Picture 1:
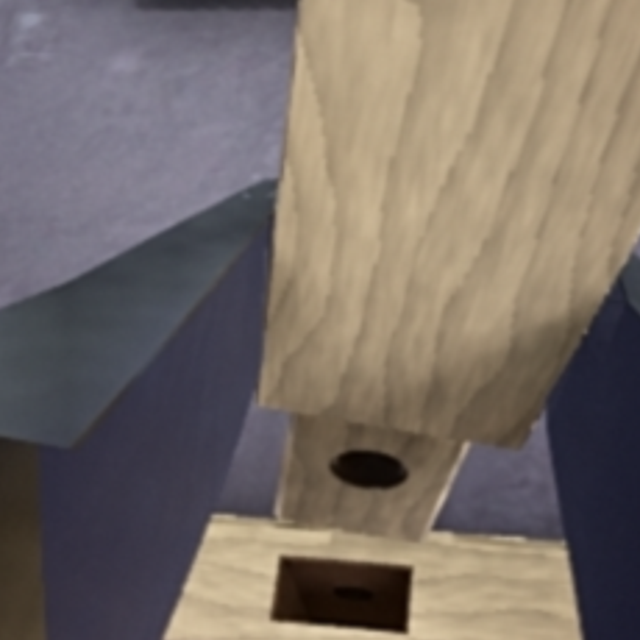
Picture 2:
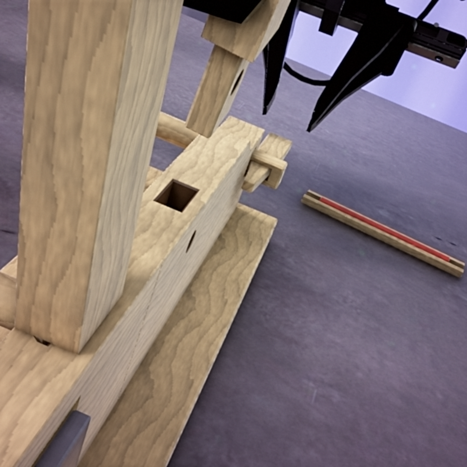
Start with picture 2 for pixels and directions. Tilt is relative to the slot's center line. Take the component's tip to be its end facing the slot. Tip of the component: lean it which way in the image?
Right
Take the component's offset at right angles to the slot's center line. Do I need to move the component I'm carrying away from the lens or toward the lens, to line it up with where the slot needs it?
I need to move it away from the lens.
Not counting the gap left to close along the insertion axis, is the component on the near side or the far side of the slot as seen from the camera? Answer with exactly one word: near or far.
near
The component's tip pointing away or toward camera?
away
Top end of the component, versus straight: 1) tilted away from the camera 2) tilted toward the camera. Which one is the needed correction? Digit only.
1
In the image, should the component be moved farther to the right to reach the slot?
No
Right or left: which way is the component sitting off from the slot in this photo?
right
